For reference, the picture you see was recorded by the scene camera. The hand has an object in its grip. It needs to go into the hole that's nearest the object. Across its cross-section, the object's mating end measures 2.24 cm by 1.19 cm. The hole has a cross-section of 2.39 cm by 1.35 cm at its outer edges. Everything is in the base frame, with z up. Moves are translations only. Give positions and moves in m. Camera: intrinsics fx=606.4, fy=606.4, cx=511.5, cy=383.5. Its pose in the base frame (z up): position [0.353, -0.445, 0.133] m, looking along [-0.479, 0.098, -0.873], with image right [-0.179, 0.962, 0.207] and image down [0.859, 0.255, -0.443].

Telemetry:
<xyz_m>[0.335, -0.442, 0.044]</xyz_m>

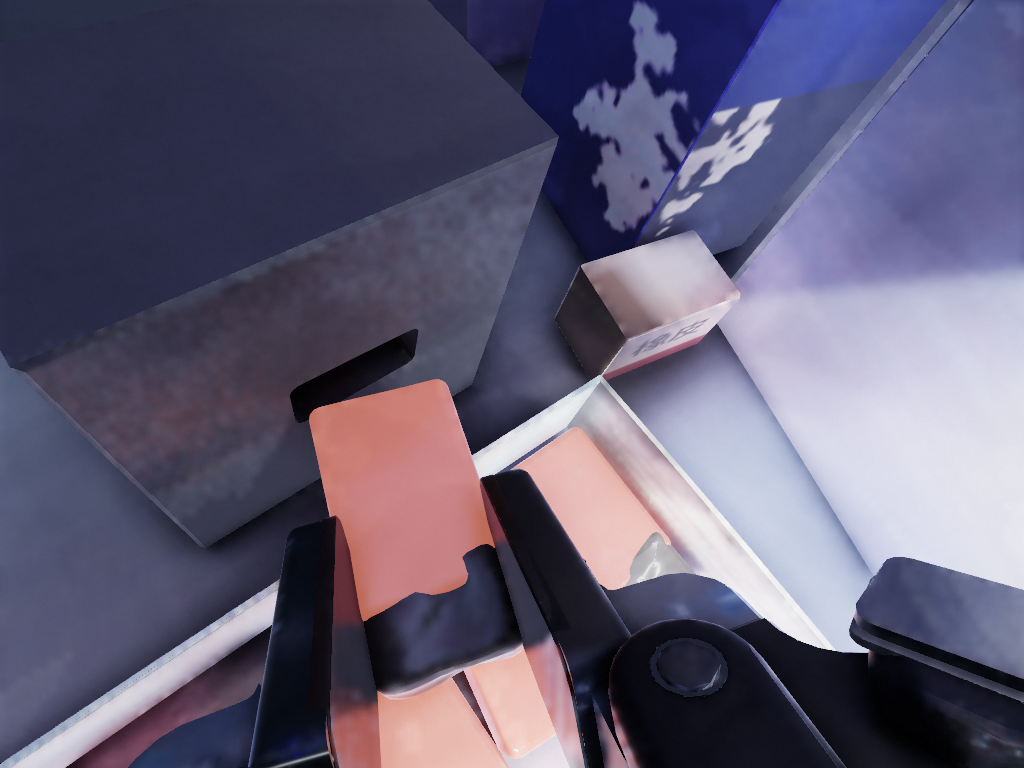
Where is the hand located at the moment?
[0.335, -0.442, 0.044]
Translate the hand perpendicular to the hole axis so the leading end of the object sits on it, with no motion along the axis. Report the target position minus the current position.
[0.000, 0.000, 0.001]
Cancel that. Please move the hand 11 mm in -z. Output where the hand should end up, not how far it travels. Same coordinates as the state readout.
[0.335, -0.442, 0.033]
